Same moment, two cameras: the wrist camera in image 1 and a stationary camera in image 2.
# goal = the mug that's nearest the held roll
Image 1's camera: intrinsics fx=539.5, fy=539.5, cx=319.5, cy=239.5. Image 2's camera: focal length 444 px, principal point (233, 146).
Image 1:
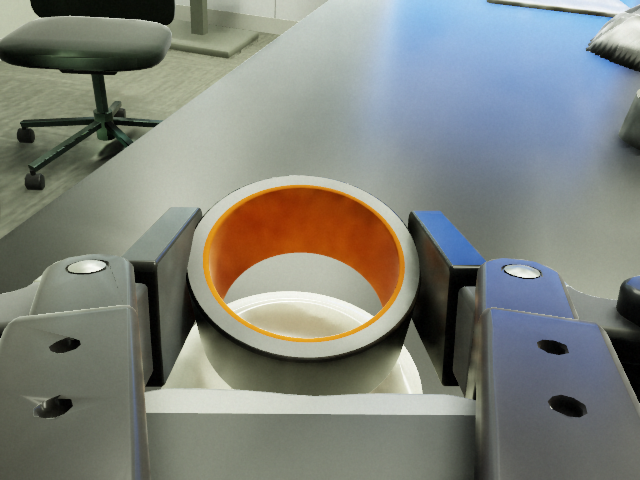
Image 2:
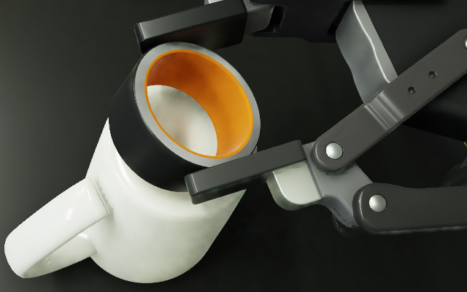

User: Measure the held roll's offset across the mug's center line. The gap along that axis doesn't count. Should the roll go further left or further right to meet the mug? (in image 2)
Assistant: right
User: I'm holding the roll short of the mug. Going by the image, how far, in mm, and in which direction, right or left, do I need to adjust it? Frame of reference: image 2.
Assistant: 6.0 mm, right
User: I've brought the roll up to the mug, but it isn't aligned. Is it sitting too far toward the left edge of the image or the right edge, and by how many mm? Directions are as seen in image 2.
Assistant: The left edge, 6.0 mm
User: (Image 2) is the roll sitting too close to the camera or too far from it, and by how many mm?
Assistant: too close to the camera, 3.9 mm
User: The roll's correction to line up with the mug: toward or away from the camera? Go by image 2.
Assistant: Away
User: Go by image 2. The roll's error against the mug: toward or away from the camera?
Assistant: Toward
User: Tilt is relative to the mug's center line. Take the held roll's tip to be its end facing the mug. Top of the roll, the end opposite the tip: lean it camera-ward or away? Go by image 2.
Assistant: Camera-ward
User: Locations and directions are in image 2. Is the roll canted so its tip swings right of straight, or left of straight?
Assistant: Left
